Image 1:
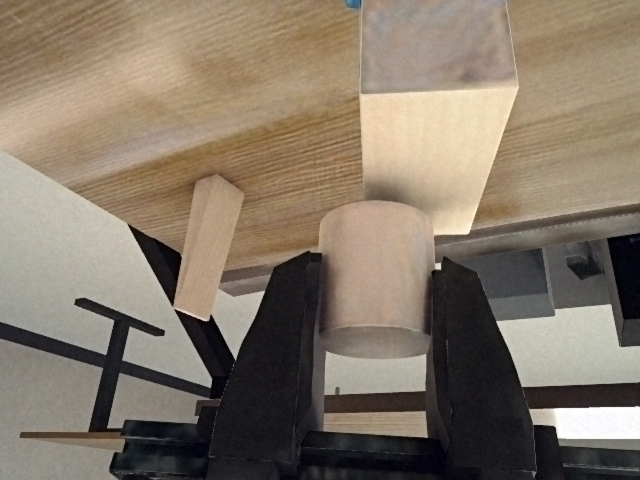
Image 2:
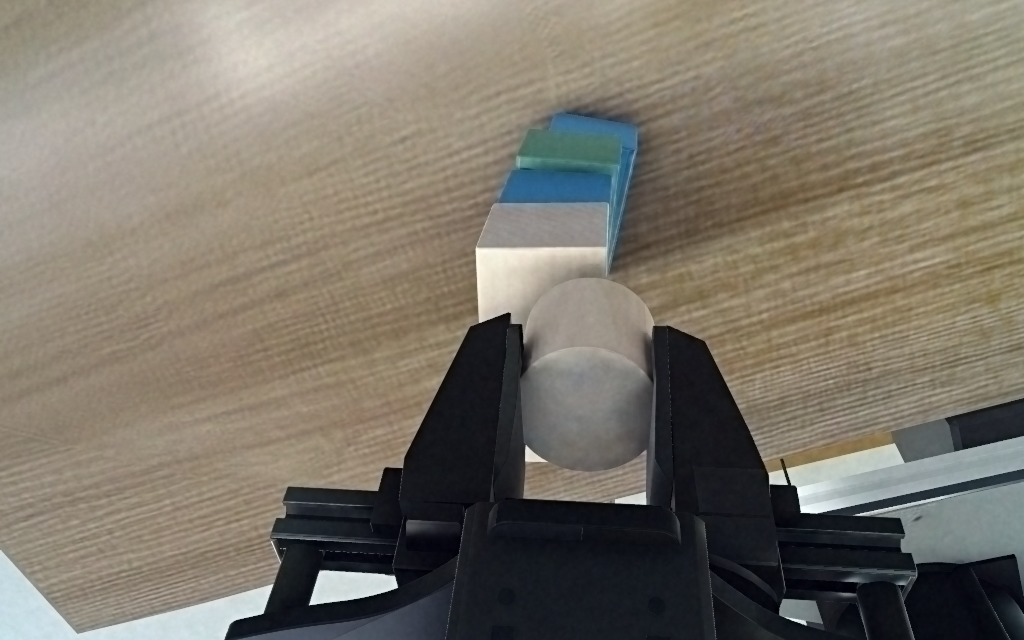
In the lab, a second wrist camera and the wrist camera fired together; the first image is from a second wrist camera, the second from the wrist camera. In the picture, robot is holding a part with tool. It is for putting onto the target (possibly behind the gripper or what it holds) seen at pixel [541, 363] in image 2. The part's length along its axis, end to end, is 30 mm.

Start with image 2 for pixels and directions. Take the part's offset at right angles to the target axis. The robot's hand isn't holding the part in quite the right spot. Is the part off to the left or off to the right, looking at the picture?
It's off to the right.

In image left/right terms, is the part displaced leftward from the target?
No

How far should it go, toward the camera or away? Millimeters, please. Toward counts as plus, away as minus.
-13.0 mm

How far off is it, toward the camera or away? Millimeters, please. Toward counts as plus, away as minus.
+13.0 mm

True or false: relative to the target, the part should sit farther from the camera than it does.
True
